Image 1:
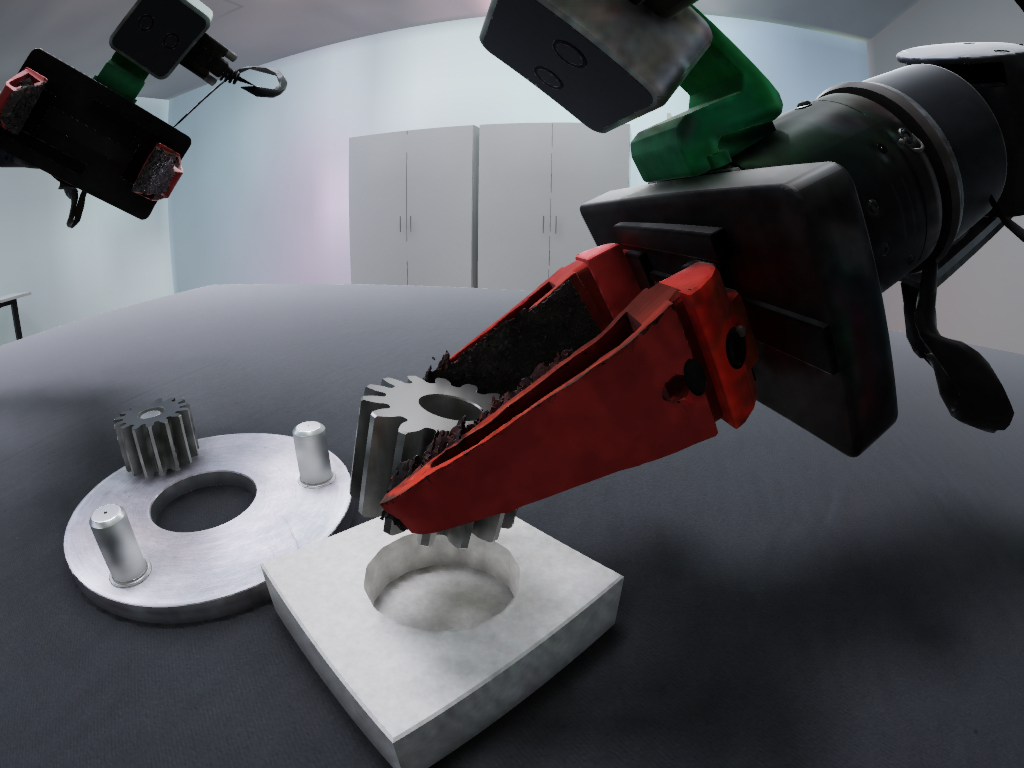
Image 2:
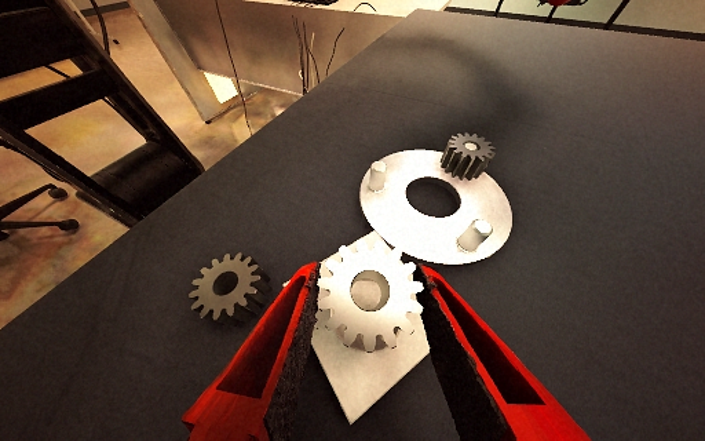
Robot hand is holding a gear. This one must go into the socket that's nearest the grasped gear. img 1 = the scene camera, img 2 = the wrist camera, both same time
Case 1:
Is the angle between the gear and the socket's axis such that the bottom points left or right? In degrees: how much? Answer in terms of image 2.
0 degrees
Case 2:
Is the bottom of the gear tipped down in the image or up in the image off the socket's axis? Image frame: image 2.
up
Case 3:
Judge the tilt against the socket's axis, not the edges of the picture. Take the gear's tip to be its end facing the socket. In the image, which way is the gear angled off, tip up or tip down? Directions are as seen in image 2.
Tip up
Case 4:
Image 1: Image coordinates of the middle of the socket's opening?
(441, 574)
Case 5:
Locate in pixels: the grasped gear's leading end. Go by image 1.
(433, 498)
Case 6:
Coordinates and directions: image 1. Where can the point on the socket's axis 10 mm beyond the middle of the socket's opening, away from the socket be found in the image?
(439, 547)
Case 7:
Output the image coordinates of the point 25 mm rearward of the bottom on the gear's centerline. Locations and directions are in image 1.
(451, 407)
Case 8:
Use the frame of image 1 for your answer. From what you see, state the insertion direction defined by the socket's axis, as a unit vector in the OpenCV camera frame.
[-0.02, 0.94, 0.33]
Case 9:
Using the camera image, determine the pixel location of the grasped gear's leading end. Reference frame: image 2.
(365, 293)
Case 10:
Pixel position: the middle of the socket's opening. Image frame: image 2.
(367, 308)
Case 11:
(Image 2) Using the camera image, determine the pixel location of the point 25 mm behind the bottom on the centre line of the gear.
(370, 290)
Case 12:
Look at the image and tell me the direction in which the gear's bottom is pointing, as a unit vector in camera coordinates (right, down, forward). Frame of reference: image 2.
[-0.01, 0.38, 0.93]
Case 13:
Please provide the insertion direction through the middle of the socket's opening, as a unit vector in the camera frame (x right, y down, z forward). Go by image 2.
[0.00, 0.57, 0.82]
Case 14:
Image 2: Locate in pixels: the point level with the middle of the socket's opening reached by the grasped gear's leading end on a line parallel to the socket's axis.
(363, 306)
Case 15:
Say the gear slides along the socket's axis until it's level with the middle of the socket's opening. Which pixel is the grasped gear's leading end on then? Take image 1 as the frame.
(439, 580)
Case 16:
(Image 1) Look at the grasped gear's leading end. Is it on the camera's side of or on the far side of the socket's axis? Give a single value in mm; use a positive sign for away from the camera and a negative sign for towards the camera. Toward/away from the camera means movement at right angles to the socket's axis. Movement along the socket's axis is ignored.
-2.4
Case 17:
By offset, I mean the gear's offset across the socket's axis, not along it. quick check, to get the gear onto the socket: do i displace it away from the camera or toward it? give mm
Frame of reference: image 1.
away from the camera, 2.4 mm
